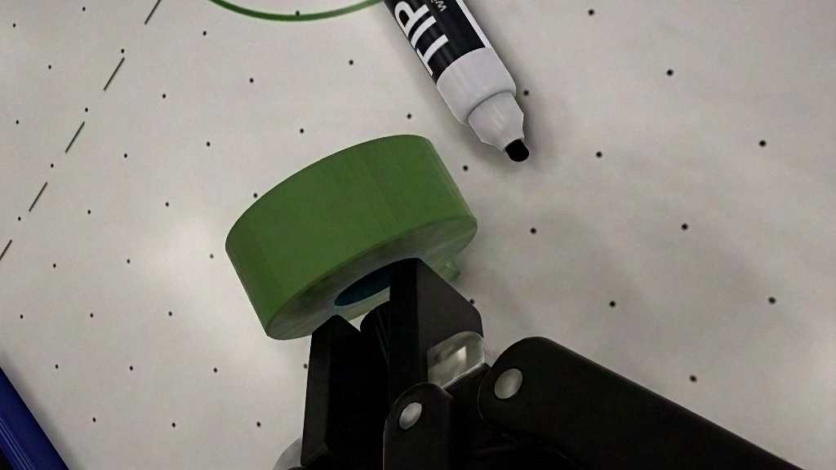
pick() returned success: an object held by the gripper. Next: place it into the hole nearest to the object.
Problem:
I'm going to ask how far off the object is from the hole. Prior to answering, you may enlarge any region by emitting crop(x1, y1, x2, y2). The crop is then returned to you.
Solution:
crop(320, 210, 470, 360)
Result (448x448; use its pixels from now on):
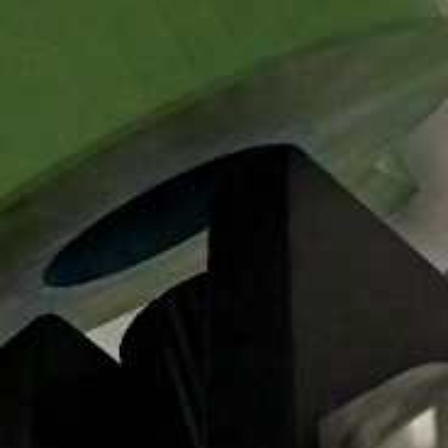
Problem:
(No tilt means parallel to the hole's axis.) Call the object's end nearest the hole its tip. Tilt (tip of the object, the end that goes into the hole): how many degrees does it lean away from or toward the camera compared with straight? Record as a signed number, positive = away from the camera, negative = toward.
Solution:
17.4°
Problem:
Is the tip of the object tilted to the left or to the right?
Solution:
The tip is tilted to the right.
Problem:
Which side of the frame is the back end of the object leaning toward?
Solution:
Left
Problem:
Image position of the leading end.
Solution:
(223, 317)
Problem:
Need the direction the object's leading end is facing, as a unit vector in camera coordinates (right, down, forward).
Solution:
[-0.33, -0.78, 0.53]
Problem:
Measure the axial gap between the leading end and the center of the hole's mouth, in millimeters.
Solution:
8
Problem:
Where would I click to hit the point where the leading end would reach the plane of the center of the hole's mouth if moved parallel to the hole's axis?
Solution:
(169, 216)
